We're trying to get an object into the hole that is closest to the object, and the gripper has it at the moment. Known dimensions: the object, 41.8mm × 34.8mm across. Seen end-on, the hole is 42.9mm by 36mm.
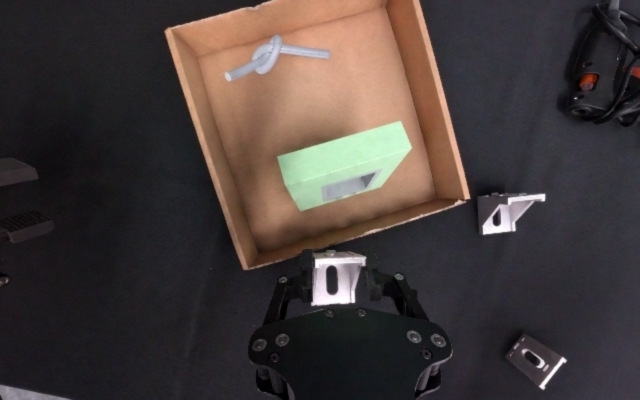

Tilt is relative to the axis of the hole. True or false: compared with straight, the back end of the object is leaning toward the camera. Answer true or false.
false

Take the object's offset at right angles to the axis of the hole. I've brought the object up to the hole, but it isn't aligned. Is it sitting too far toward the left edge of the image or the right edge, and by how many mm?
The left edge, 25 mm

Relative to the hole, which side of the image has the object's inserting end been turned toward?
Right

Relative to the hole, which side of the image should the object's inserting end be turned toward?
Left

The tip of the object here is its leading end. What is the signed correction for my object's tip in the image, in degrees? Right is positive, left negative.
-16°
